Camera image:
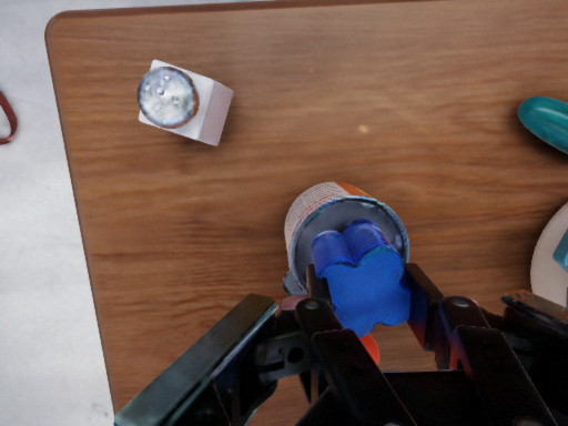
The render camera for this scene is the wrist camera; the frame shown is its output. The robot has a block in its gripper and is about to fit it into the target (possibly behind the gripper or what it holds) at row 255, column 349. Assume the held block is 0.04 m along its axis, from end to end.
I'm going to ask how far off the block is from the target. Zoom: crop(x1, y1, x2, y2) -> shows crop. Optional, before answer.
crop(270, 110, 460, 300)
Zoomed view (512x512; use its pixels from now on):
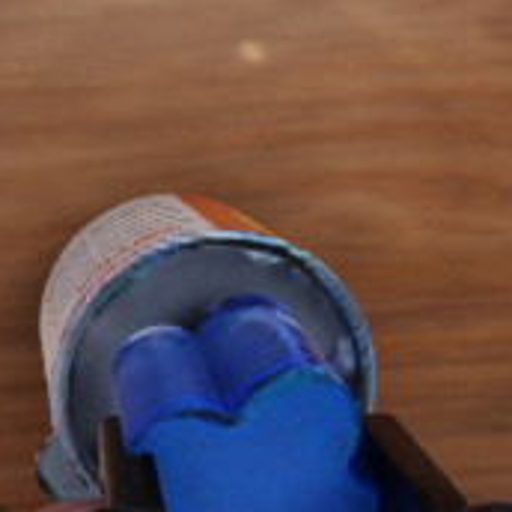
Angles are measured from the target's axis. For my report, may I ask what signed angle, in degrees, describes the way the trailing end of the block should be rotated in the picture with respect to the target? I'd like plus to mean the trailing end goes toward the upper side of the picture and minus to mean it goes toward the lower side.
+3°
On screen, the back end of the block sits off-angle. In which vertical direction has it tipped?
Down
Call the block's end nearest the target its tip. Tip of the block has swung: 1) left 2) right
2
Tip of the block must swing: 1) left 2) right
1
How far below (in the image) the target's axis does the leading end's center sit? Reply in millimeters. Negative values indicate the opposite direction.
-0.4
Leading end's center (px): [219, 397]
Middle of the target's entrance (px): [214, 392]
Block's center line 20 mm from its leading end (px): [237, 442]
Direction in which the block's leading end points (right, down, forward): [0.02, -0.27, 0.96]
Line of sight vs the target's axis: 23°
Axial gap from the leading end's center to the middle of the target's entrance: 4.1 mm
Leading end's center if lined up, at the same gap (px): [219, 399]
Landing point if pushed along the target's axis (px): [214, 390]
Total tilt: 5°
